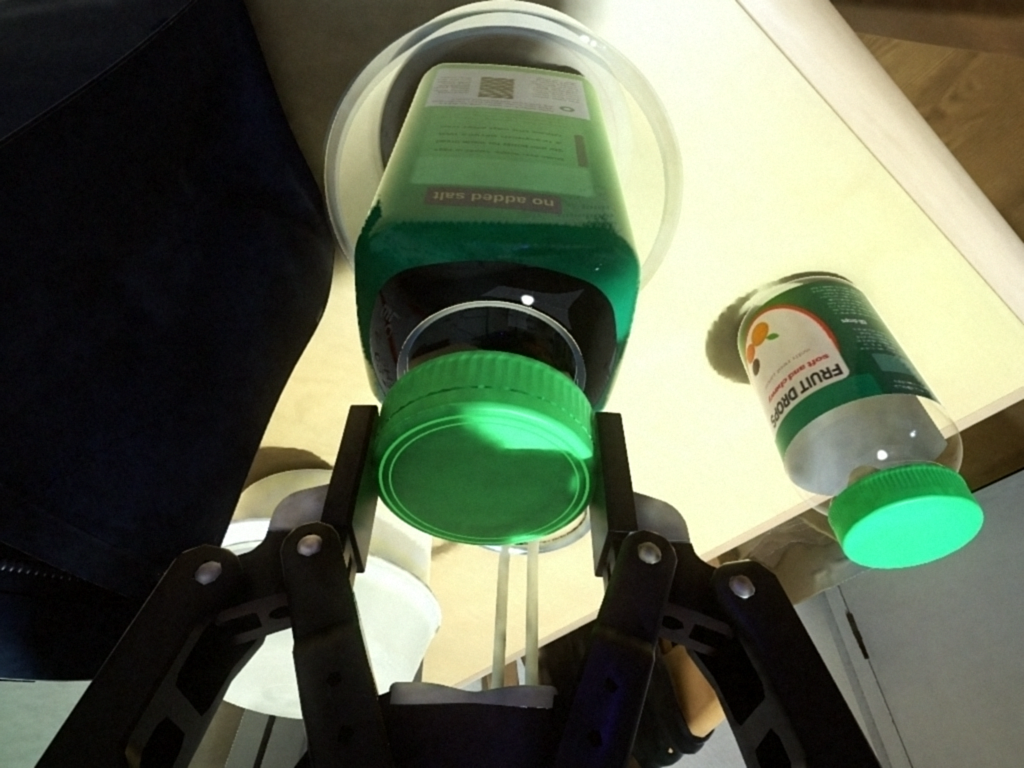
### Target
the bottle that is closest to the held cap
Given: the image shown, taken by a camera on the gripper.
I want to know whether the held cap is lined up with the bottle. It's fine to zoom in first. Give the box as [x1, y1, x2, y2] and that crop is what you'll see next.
[290, 210, 670, 590]
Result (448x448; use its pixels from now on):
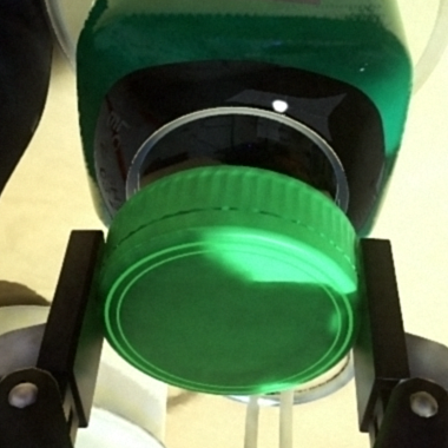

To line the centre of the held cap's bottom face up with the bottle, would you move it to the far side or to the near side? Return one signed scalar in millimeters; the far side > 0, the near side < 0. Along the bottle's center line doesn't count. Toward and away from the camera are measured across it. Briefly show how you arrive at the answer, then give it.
Leading end at [233, 261], bottle at [237, 203]
Gap along the axis ≈ 18.6 mm
Pushed straight on, it lands at [236, 206]
Its miss has a component of 3.0 px to the far side
Scale that way ≈ 2.89 px/mm
Offset = 3.0 / 2.89 = 1.0 mm
Final answer: -1.0
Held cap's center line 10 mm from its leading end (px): [231, 294]
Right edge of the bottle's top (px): [348, 210]
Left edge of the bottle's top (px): [124, 196]
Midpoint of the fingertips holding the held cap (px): [232, 249]
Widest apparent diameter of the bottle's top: 224 px
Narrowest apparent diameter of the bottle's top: 162 px
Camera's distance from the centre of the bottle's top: 18.0 cm
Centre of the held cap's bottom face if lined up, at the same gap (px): [233, 258]
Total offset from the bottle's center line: 1.1 mm
